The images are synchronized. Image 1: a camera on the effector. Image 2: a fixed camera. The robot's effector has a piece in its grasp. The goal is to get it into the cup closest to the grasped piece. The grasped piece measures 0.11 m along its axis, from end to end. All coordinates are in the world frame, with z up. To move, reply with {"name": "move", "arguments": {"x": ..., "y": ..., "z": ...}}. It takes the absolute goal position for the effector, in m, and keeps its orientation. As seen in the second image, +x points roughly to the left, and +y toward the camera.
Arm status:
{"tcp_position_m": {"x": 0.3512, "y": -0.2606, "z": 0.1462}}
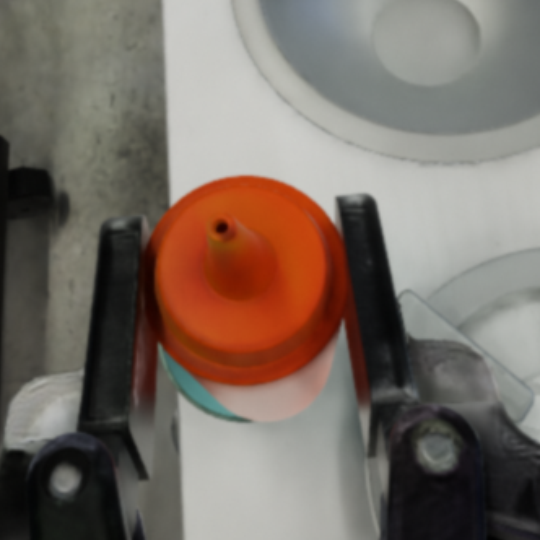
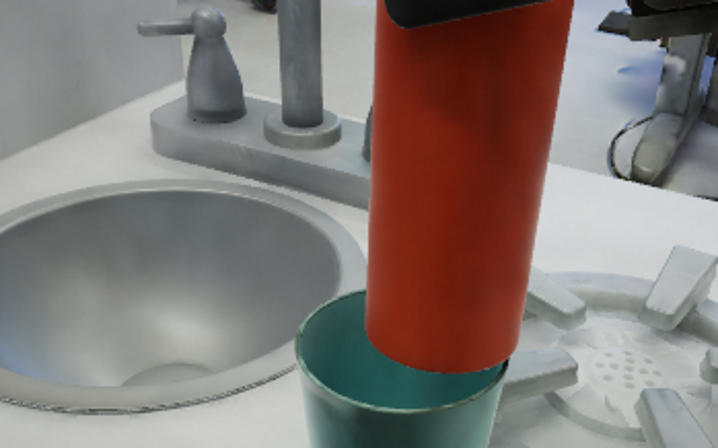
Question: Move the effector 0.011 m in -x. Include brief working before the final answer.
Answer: Now at {"x": 0.3512, "y": -0.2606, "z": 0.1462}
Move by {"x": -0.0110, "y": 0.0000, "z": 0.0000}
x: 0.3512 - 0.0110 = 0.3402
y: -0.2606 + 0.0000 = -0.2606
z: 0.1462 + 0.0000 = 0.1462
So: {"name": "move", "arguments": {"x": 0.3402, "y": -0.2606, "z": 0.1462}}
